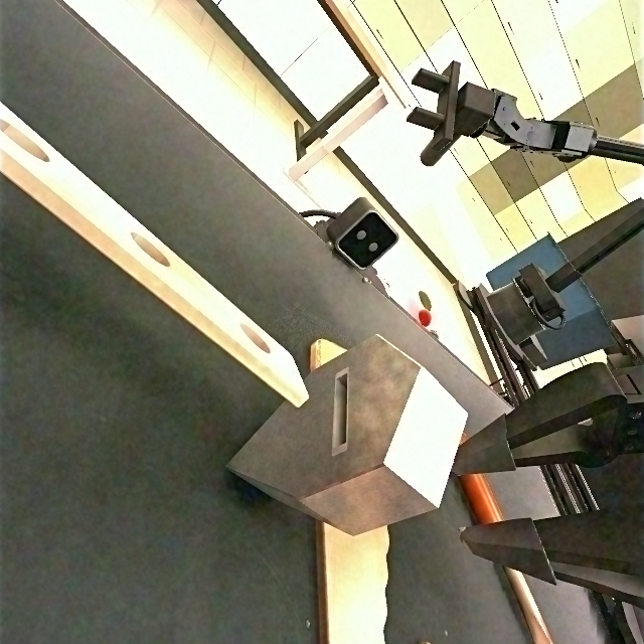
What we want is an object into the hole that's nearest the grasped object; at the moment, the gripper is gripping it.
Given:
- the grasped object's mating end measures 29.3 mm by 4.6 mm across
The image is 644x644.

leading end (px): [295, 380]
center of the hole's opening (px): [340, 407]
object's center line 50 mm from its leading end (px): [169, 275]
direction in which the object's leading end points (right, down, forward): [0.64, 0.62, 0.45]
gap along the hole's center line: 19 mm
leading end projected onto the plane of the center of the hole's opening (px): [333, 412]
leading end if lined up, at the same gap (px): [303, 375]
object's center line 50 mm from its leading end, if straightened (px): [169, 275]
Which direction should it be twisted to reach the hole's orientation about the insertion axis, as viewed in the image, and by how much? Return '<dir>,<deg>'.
clockwise,23
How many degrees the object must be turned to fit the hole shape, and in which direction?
23° clockwise
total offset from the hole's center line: 3 mm
